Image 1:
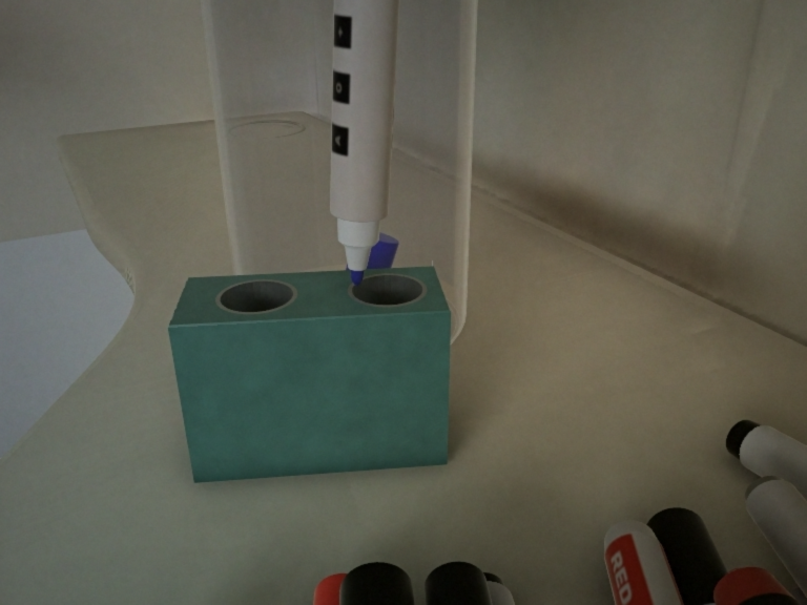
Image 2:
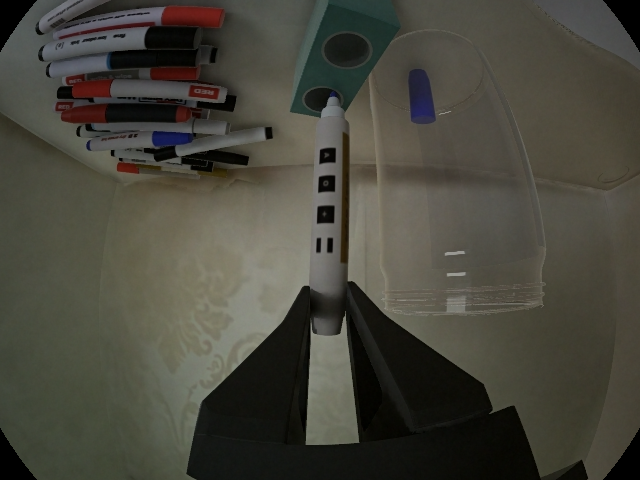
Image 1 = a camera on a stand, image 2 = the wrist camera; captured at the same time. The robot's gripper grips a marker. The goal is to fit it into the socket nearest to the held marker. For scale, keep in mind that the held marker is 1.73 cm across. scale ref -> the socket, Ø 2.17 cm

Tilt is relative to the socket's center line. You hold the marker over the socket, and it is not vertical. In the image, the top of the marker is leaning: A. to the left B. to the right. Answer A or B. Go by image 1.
B

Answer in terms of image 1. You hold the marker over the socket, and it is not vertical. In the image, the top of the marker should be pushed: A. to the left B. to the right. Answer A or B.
A

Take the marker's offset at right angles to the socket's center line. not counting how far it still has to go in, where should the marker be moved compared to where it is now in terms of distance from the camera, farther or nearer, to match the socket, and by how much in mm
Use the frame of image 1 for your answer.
nearer, 3.0 mm

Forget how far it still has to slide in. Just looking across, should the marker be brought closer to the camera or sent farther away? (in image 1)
closer

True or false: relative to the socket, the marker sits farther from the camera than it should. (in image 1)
True

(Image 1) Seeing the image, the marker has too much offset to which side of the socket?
The left

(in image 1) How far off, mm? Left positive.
9.4 mm

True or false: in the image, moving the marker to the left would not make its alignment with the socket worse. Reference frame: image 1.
False
